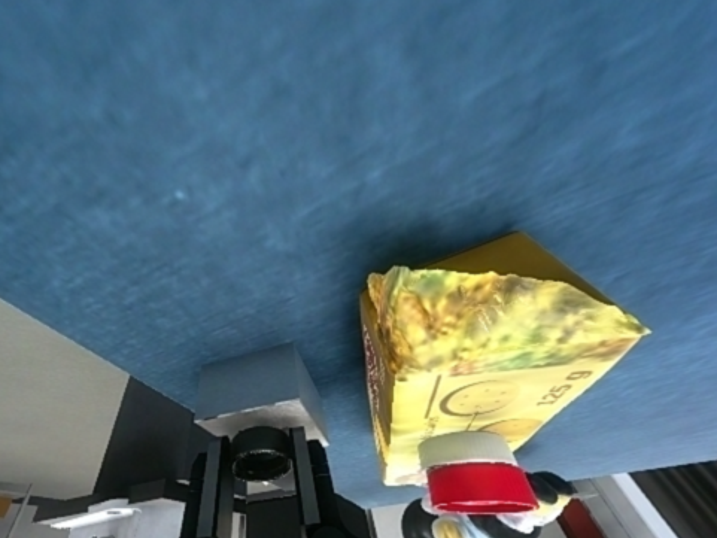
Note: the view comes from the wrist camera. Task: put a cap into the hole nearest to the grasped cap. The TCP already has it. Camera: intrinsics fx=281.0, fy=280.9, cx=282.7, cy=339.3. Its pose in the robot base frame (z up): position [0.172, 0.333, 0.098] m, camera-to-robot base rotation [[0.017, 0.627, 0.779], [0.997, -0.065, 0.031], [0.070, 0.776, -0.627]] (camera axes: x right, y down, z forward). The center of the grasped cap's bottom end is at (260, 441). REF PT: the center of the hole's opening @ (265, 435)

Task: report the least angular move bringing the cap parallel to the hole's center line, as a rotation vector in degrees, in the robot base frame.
[1, 12, 0]

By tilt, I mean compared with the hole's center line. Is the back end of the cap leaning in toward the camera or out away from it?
toward

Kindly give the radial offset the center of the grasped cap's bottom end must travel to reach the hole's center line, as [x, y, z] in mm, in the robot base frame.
[8.7, 1.5, 0.0]

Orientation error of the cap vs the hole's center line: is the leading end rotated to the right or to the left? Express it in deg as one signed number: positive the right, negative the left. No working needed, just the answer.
0

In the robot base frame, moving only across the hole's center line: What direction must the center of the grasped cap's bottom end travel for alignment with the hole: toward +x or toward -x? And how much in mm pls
8.7 mm +x

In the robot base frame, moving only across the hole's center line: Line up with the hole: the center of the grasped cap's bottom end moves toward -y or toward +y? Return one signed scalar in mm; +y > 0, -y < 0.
+1.5

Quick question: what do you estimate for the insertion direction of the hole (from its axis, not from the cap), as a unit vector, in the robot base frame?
[0.00, 0.00, -1.00]

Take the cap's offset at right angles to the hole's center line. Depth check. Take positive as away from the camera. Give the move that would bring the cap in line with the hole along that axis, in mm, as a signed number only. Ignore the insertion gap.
+8.5

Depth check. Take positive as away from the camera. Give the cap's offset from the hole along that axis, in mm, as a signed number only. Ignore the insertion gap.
-8.5
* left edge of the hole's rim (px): (235, 437)
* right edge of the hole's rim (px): (293, 434)
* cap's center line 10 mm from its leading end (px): (261, 463)
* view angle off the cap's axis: 59 degrees
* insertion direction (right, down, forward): [-0.07, -0.78, 0.63]
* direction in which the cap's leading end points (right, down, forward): [-0.08, -0.63, 0.77]
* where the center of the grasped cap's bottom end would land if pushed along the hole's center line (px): (260, 429)
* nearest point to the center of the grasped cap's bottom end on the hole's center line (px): (265, 447)
